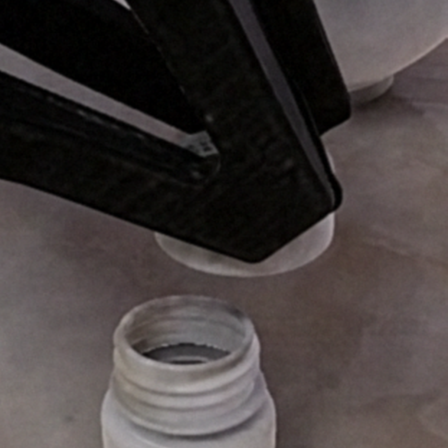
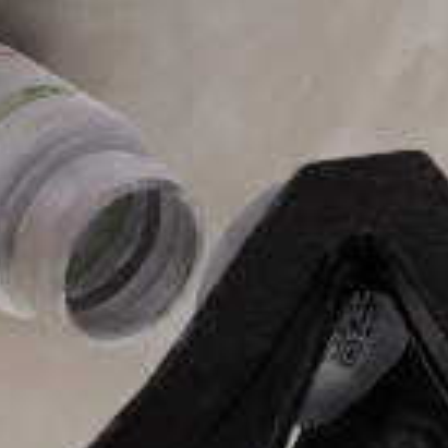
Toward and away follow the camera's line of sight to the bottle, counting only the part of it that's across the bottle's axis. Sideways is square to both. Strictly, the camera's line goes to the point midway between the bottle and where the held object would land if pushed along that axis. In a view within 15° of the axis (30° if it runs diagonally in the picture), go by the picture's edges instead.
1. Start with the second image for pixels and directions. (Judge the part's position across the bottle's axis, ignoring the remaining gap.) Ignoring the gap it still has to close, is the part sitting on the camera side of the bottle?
No

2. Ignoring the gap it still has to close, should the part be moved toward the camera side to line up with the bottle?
Yes

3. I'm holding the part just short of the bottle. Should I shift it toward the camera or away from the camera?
I should shift it toward the camera.

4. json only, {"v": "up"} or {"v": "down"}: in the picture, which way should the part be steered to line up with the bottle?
{"v": "down"}

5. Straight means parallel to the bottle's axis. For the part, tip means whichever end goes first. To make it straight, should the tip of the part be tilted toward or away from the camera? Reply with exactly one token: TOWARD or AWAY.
AWAY

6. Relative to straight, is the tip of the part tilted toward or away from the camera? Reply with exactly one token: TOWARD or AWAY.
TOWARD

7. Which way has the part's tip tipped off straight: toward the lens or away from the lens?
Toward the lens, by 4°.
